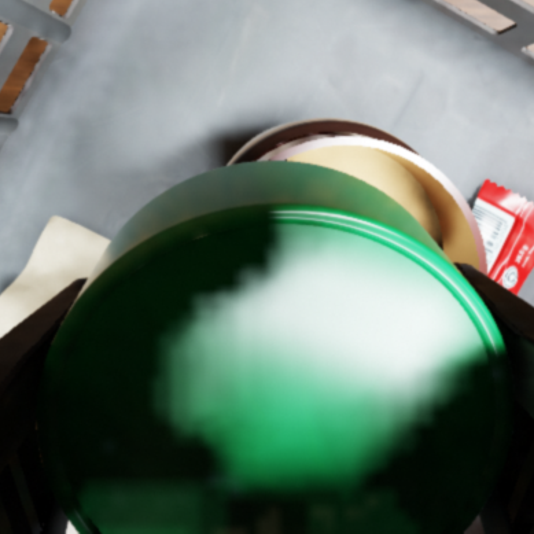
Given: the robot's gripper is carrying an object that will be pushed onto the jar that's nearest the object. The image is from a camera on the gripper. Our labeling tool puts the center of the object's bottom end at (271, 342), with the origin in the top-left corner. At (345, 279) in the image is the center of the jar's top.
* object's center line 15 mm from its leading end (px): (276, 404)
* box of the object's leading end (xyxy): [81, 161, 458, 496]
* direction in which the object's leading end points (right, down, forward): [-0.03, -0.21, 0.98]
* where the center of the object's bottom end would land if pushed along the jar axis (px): (269, 312)
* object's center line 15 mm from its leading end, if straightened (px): (275, 387)
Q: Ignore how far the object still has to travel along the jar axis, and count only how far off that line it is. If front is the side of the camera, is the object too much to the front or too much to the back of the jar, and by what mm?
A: Too much to the back, 2 mm.
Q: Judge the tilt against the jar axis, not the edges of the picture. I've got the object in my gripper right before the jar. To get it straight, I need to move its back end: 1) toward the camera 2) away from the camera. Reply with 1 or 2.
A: 1
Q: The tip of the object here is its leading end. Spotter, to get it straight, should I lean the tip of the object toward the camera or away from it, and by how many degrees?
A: Away from the camera, 10°
